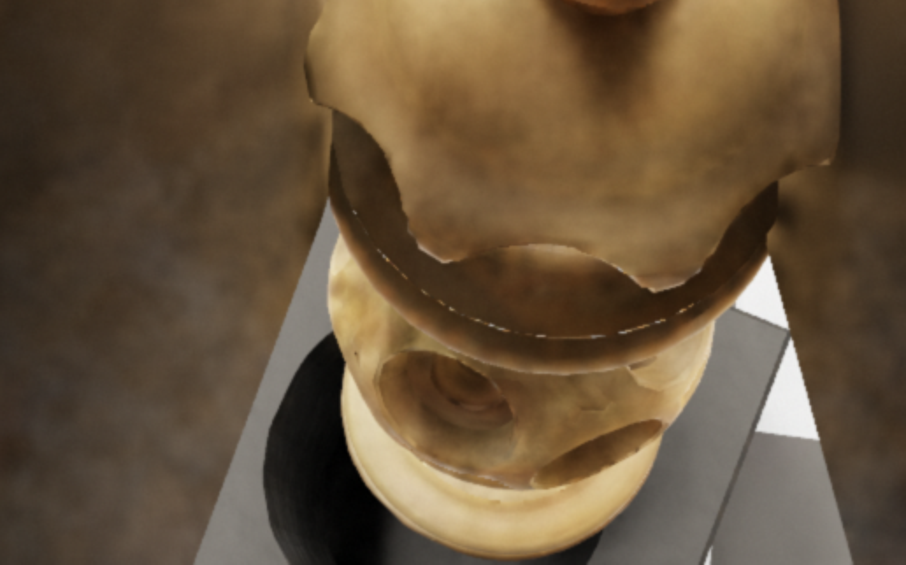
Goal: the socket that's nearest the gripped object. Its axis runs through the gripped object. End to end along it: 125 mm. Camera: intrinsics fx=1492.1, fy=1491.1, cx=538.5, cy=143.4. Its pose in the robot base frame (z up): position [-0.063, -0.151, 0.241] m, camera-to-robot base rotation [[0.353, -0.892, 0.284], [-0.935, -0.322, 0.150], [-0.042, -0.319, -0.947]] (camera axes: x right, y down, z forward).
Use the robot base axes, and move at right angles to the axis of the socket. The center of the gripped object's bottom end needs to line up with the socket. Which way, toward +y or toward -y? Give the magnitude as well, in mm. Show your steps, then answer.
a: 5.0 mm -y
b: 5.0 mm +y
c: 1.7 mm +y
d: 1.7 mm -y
Move to the right ≈ -7.8 mm, along [0.35, -0.94, 0.00]
Move toward the bottom of the picture ≈ 6.8 mm, along [-0.94, -0.35, 0.00]
y: -7.8 × -0.94 + 6.8 × -0.35 = 5.0 mm
Final answer: b
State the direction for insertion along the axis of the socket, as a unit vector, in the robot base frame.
[0.00, 0.00, -1.00]
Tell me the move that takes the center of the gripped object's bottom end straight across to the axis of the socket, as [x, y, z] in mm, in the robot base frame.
[-9.1, 4.9, 0.0]
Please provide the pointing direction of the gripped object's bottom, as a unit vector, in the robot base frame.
[-0.04, 0.07, -1.00]
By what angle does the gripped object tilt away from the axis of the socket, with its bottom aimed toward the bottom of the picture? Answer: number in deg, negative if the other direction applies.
1
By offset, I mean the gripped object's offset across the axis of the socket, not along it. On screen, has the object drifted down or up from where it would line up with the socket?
Up
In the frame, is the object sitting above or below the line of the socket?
Above
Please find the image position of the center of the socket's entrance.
[439, 459]
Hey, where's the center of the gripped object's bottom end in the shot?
[504, 393]
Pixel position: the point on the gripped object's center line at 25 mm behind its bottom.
[509, 350]
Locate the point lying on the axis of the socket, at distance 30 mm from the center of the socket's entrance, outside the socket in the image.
[406, 422]
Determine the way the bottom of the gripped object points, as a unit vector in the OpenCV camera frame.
[-0.04, 0.33, 0.94]
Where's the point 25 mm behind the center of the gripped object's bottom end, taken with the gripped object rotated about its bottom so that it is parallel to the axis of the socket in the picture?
[488, 353]
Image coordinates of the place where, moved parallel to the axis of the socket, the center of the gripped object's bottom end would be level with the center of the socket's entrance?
[507, 400]
